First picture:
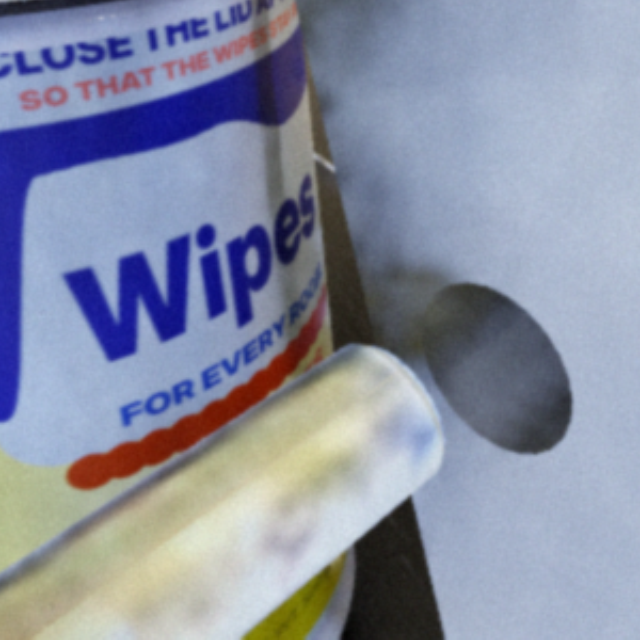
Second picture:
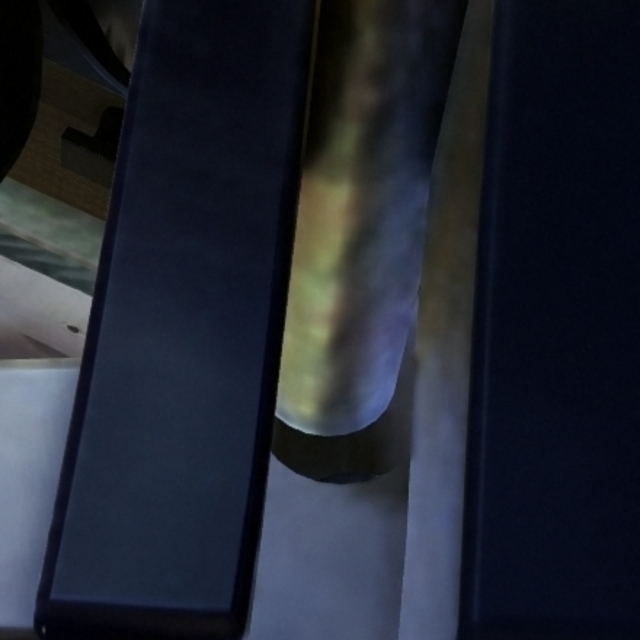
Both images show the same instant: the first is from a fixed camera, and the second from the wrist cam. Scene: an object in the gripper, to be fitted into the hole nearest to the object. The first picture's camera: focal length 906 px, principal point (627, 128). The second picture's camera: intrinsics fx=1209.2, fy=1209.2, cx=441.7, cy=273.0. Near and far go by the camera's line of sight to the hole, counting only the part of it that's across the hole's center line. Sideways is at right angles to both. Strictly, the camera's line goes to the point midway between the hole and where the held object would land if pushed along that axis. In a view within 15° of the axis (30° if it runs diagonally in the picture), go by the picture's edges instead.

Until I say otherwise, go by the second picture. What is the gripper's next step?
Tilt the object's rear end 7° to the left and 2° toward the viewer, pivoting on its leading end. Shift the object 3.5 mm away from the viewer. Then guide it straight in.

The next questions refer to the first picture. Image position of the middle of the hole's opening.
(493, 370)

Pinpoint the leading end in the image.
(399, 402)

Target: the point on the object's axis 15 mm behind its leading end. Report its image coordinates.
(206, 546)

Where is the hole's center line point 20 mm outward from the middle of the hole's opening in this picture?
(298, 530)

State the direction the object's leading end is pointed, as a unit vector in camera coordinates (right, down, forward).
[0.60, -0.37, 0.71]

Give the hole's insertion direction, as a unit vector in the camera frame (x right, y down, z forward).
[0.52, -0.32, 0.79]

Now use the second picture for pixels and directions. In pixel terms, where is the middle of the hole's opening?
(343, 402)

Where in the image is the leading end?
(326, 382)

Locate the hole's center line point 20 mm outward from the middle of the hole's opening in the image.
(336, 281)

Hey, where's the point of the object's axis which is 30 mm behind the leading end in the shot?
(364, 131)

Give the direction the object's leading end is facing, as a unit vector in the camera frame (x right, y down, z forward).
[-0.16, 0.59, 0.79]

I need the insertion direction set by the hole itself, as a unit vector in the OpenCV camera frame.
[-0.04, 0.56, 0.83]

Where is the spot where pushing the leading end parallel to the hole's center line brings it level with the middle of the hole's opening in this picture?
(330, 438)

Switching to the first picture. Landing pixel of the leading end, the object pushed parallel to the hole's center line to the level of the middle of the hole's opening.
(491, 331)

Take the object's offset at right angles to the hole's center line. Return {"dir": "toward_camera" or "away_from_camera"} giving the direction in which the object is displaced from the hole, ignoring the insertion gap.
{"dir": "toward_camera"}

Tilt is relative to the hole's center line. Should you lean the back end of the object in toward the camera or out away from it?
toward

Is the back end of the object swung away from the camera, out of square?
Yes
